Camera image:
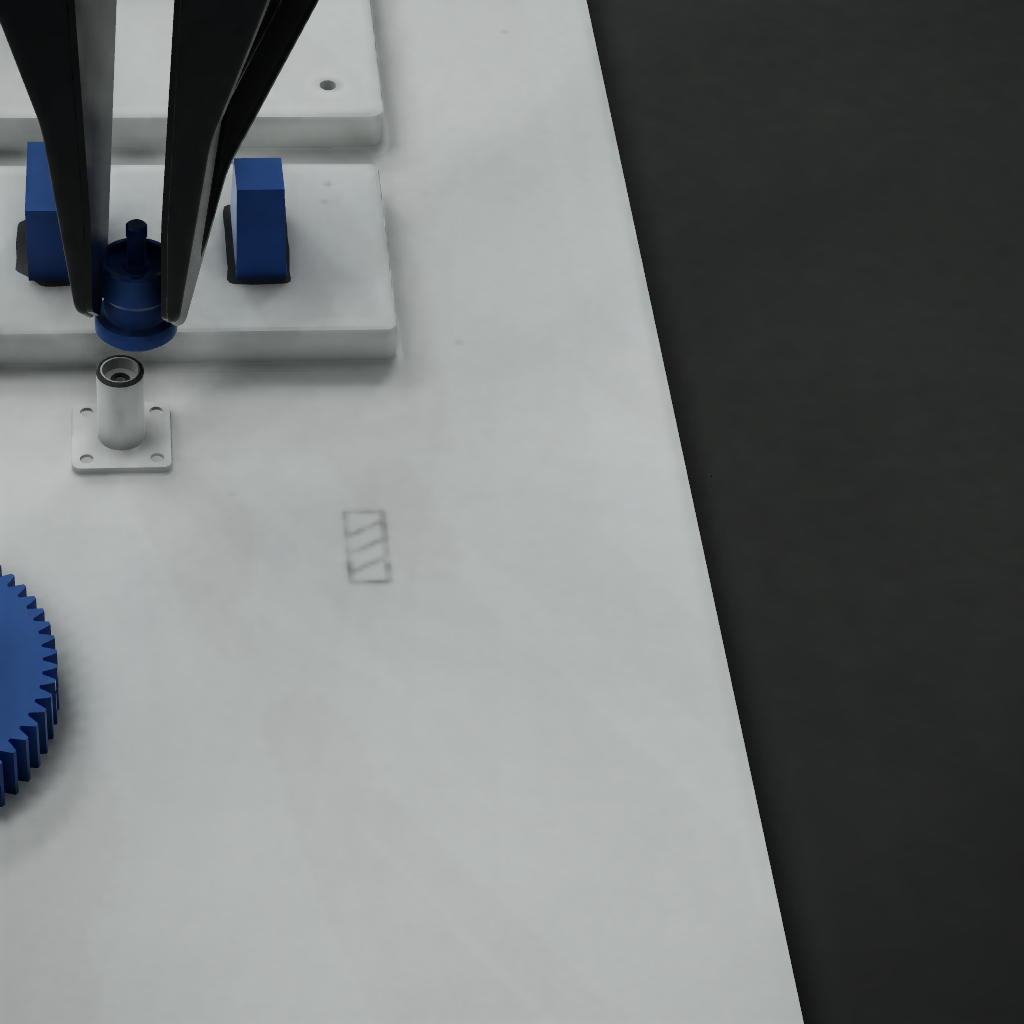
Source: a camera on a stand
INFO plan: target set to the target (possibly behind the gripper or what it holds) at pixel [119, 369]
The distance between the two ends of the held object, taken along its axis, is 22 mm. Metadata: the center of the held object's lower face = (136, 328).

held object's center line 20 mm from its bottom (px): (136, 234)
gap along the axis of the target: 7.0 mm
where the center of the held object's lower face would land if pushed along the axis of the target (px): (136, 359)
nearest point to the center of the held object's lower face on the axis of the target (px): (119, 338)
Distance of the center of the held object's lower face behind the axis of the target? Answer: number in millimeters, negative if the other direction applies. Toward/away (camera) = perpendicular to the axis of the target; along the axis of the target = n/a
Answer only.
2.7
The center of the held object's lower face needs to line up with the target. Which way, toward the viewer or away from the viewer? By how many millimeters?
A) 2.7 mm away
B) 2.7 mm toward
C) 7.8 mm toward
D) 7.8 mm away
B
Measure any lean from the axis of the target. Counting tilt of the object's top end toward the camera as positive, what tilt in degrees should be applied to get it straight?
3°
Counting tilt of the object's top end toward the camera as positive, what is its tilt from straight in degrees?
-3°
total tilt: 4 deg
